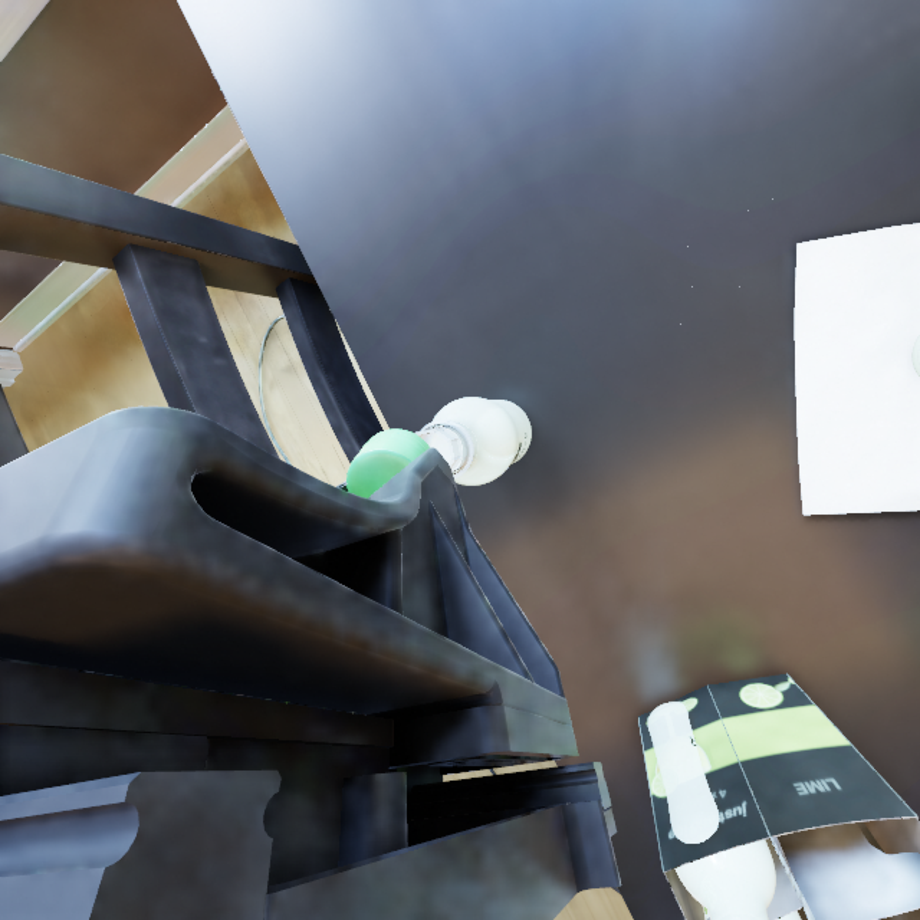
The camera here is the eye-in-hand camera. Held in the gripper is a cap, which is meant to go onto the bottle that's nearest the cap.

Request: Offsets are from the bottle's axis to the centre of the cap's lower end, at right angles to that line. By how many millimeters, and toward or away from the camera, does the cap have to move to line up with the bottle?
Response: 2.2 mm toward the camera.
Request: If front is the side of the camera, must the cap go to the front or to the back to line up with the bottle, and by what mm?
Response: To the front, 2.2 mm.
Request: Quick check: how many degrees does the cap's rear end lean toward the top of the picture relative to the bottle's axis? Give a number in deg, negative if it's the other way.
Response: -18
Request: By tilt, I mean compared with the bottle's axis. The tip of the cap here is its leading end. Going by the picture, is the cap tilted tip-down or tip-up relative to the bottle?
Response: tip-up
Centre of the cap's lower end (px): [399, 464]
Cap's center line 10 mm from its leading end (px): [391, 477]
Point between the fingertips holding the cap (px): [399, 470]
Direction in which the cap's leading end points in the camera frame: [0.13, -0.40, 0.91]
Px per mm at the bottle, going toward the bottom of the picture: 2.6
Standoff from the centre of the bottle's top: 25.2 mm
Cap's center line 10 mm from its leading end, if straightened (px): [386, 469]
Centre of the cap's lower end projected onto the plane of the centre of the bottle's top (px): [425, 456]
